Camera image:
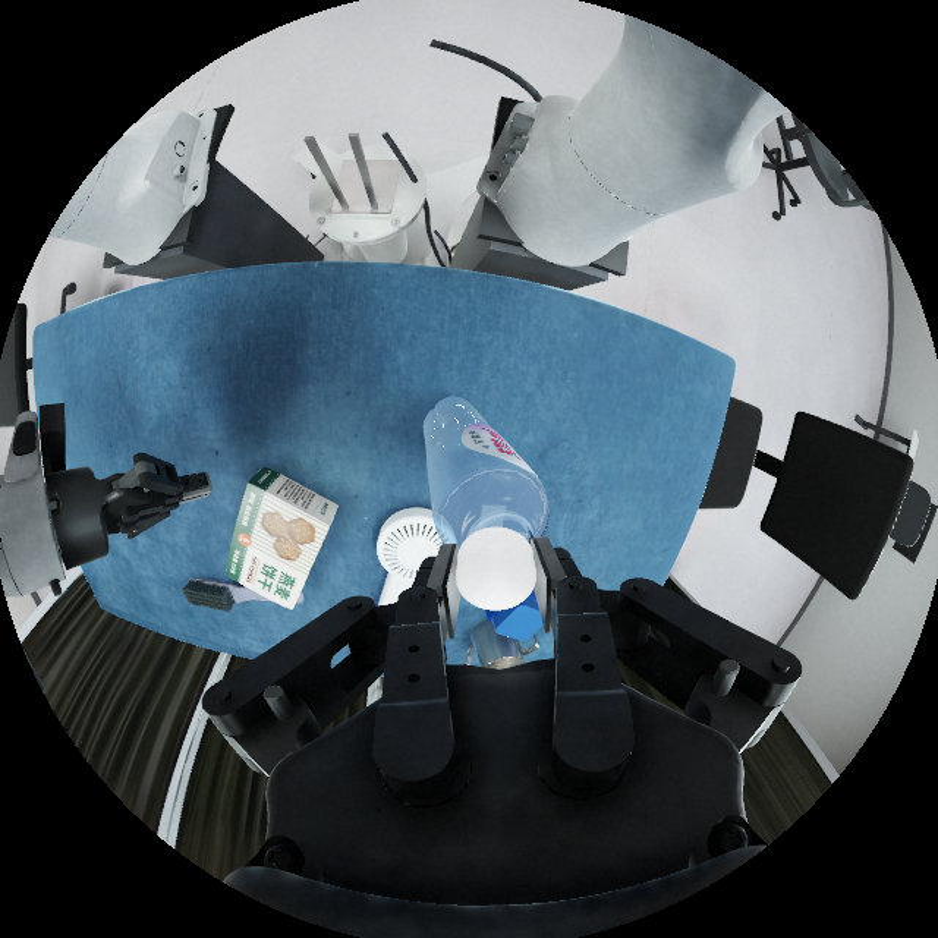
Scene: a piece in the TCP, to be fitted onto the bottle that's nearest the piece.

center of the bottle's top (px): (501, 543)
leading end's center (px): (495, 560)
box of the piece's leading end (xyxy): [457, 526, 533, 591]
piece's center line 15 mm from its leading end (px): (496, 581)
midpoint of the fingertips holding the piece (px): (495, 568)
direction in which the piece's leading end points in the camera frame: [0.05, -0.27, 0.96]
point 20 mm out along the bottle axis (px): (512, 570)
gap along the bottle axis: 12.6 mm
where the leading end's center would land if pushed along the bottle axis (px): (489, 544)
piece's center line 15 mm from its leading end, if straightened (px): (503, 583)
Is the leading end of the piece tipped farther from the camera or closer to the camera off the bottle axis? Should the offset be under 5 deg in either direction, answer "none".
farther
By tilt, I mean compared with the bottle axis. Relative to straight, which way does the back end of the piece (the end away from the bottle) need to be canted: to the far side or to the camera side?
Far side
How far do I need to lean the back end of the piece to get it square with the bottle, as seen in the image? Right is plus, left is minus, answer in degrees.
9°
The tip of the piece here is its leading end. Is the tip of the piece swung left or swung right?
It's swung right.
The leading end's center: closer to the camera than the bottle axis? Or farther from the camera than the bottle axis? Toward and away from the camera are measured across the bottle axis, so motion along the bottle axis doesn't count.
closer
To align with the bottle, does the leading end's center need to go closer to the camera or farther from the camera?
farther
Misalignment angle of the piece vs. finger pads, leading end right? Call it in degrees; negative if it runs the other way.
1
